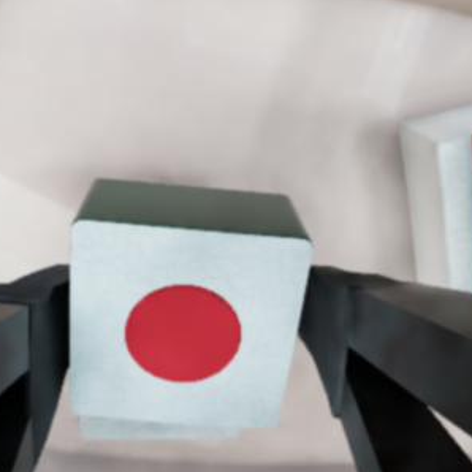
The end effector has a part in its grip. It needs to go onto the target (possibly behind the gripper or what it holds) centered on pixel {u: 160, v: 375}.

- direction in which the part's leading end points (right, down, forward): [-0.03, -0.33, 0.94]
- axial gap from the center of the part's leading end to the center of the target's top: 3 mm
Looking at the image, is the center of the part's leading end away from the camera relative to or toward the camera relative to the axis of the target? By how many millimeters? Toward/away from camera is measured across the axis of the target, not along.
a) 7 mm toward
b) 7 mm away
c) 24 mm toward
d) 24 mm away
c
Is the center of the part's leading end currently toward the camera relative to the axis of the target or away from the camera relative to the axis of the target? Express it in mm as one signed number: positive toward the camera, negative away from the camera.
24
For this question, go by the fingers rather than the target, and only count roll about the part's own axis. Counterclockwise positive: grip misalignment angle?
-6°
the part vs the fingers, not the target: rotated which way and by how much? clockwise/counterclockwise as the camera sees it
clockwise, 6°
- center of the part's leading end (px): [183, 276]
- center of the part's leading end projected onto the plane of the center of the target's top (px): [182, 270]
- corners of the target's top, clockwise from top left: [68, 296], [254, 297], [241, 439], [79, 440]
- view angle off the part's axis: 27°
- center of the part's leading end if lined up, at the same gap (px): [160, 382]
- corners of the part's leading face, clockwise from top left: [91, 175], [293, 193], [263, 362], [85, 348]
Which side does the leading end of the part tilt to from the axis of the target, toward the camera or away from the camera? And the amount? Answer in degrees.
1° toward
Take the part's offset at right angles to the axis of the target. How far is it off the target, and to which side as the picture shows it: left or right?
6 mm to the right
